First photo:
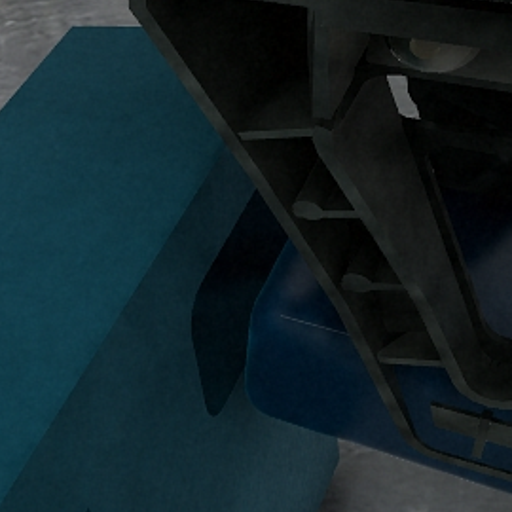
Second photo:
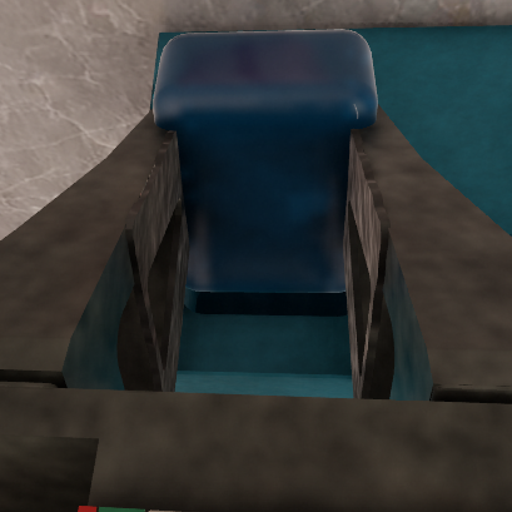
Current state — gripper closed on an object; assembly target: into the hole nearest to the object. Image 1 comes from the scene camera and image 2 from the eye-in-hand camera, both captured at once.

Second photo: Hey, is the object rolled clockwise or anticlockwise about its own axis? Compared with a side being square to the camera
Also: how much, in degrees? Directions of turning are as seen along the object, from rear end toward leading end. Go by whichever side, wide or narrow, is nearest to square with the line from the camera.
Clockwise, 1 deg
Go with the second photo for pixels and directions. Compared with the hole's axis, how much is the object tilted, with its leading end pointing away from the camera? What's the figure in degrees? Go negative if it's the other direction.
-11
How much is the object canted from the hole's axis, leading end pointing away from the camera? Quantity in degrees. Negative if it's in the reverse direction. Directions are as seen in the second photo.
-11
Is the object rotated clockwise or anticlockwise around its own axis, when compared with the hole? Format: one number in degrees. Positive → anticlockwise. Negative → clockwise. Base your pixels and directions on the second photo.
0
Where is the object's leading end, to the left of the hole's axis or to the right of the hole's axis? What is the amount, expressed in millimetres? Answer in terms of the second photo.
Left, 0.5 mm
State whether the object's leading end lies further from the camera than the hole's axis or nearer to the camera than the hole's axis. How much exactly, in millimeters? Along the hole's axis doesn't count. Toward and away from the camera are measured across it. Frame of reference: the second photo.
Nearer, 1.6 mm
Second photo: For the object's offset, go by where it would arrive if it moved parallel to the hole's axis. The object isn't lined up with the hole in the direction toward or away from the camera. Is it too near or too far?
Too near
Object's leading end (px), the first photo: [281, 278]
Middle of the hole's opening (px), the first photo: [247, 285]
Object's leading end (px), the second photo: [268, 260]
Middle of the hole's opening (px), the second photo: [270, 265]
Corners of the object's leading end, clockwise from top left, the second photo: [190, 225], [348, 225], [354, 298], [183, 296]
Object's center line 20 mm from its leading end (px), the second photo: [266, 189]
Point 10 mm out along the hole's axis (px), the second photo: [269, 240]
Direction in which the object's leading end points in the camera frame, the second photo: [0.08, 0.72, 0.69]
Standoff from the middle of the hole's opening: 5.0 mm
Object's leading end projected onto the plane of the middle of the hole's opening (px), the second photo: [268, 272]
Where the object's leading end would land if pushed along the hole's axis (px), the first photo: [246, 274]
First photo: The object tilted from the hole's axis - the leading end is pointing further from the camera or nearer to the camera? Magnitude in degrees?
Nearer, 8 deg
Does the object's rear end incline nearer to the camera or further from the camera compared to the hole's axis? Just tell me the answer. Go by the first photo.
Further
